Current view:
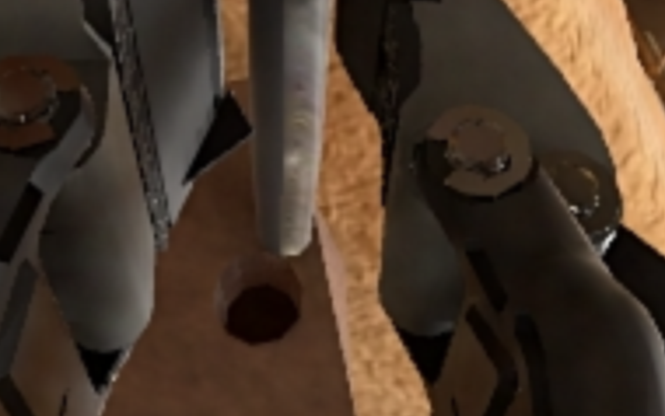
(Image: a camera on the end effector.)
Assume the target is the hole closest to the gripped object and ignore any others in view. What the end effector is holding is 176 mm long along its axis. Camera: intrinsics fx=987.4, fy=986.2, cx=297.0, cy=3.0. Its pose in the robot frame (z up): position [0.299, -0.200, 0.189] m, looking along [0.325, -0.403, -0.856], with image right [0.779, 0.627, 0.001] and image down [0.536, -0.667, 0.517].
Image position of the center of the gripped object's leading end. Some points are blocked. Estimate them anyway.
(284, 232)
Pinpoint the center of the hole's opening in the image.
(258, 297)
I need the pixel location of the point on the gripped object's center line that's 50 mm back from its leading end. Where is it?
(288, 52)
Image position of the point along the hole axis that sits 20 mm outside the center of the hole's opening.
(255, 277)
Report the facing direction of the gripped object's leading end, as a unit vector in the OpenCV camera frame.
[-0.02, 0.70, 0.72]
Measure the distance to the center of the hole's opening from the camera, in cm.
18.8 cm
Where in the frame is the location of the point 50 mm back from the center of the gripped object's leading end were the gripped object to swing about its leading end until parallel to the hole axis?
(284, 152)
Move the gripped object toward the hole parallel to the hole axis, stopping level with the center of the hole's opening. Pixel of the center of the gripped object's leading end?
(284, 236)
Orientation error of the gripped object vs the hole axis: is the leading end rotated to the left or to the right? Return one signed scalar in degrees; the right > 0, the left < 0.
-0.7
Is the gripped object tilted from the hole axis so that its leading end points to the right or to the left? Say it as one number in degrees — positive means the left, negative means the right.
0.7
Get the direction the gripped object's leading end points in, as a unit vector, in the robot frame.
[0.59, -0.77, -0.25]
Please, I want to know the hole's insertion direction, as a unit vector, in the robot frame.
[0.52, -0.66, -0.55]
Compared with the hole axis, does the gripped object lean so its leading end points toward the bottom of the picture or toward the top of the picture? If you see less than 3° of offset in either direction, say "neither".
down
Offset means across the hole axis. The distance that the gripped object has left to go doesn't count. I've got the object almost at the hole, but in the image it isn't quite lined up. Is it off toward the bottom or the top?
top
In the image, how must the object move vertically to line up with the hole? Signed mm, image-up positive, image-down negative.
-11 mm
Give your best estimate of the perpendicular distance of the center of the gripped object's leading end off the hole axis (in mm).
12 mm
